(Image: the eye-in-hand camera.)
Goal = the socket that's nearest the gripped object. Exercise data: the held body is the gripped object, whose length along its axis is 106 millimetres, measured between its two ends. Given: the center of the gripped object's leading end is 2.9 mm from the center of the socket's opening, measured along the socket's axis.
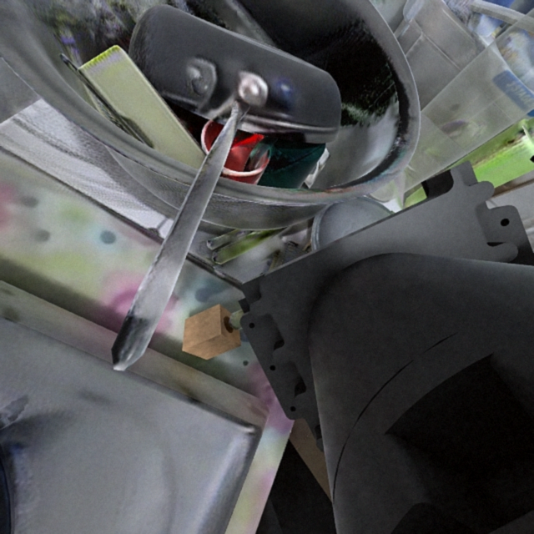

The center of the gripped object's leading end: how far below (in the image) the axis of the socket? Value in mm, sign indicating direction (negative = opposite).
0.1

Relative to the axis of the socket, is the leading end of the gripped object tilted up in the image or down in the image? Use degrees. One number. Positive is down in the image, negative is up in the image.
0

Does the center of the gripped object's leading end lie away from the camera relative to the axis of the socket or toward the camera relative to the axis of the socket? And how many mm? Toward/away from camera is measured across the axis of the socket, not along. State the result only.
toward, 1.6 mm

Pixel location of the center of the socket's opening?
[228, 324]

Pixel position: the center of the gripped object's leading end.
[230, 323]

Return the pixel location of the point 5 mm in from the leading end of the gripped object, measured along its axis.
[235, 321]

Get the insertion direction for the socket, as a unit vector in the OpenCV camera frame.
[-0.89, 0.42, 0.15]

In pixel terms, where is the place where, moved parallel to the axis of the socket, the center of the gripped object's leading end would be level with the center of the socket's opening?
[227, 324]

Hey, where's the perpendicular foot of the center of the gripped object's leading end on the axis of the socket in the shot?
[231, 323]
